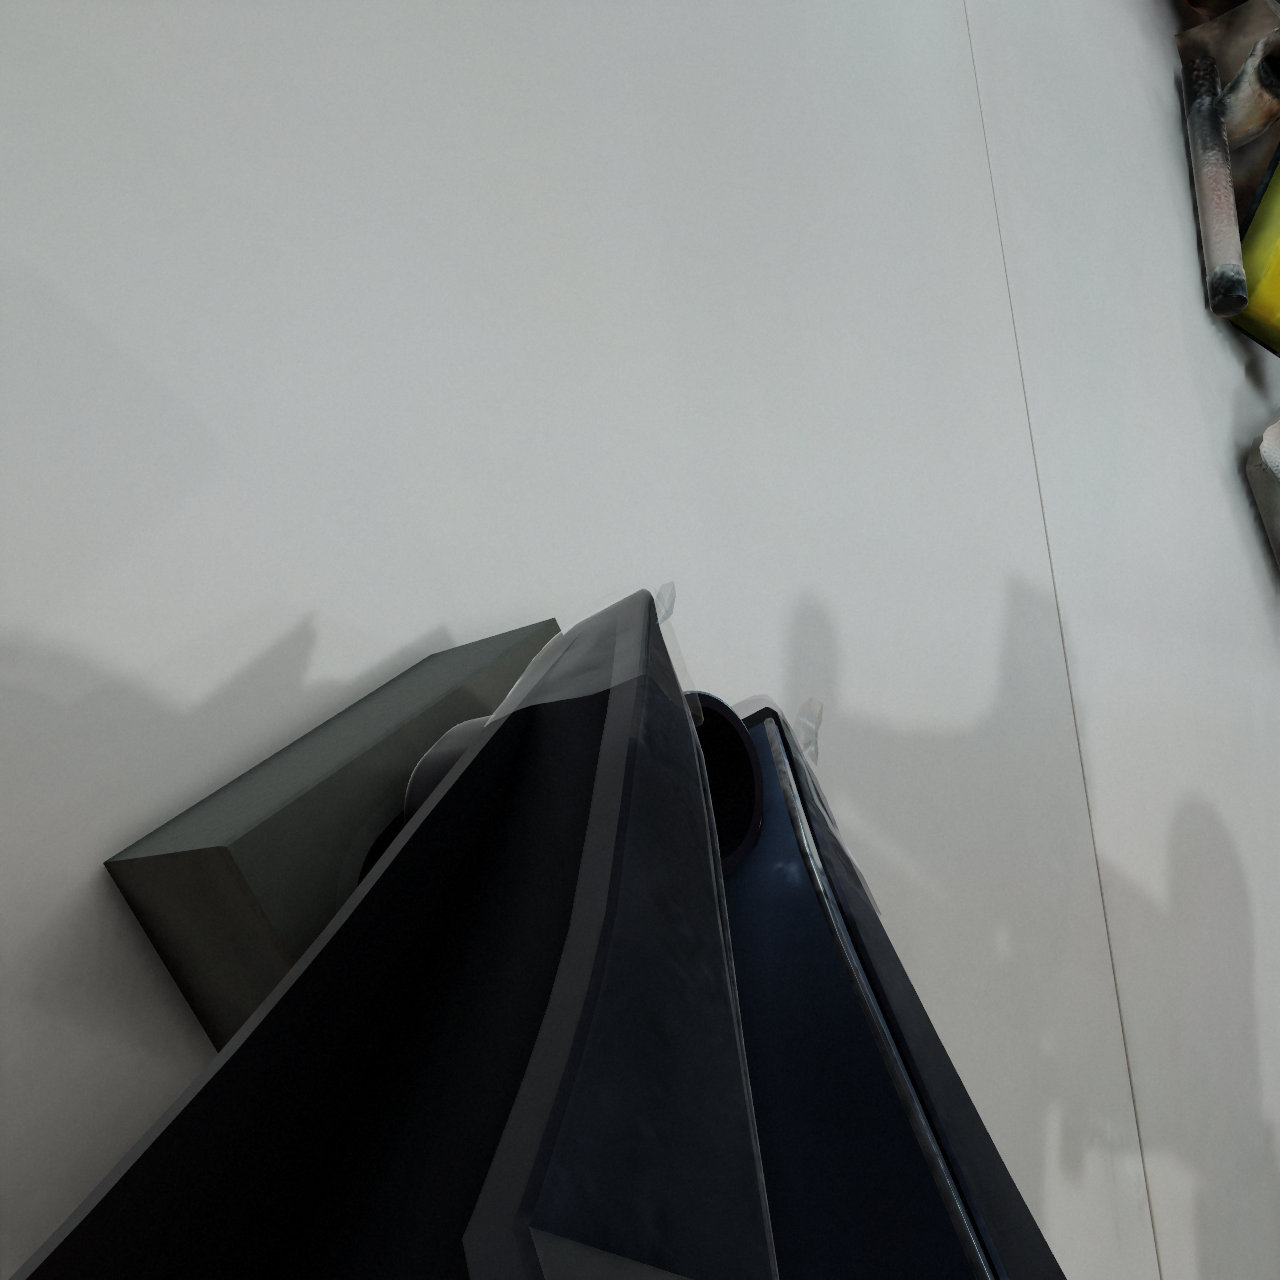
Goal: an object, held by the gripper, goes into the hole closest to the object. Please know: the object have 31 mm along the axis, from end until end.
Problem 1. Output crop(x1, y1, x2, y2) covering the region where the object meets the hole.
crop(180, 590, 790, 1200)
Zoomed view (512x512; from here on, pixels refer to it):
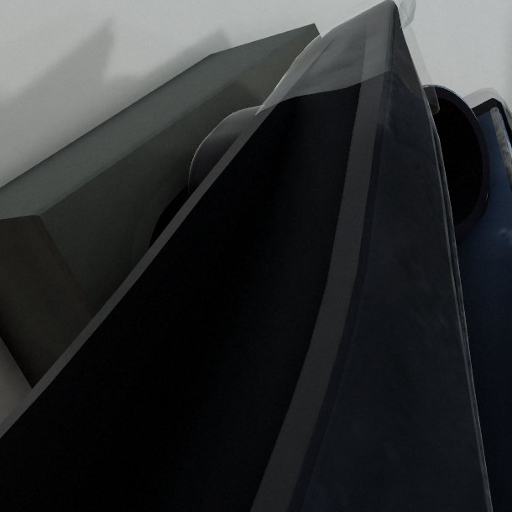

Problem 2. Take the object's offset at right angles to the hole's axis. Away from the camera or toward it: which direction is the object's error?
Toward the camera.

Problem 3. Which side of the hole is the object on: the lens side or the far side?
the lens side

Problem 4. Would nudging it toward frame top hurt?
Yes

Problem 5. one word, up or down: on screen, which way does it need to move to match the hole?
down

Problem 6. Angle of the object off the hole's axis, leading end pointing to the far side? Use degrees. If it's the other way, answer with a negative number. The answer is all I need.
0
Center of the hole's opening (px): (216, 252)
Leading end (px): (241, 181)
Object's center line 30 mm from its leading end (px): (439, 154)
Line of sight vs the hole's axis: 37°
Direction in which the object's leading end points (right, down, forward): [-0.73, 0.18, 0.66]
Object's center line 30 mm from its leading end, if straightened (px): (438, 152)
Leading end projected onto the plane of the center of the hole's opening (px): (206, 186)
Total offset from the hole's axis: 7.9 mm
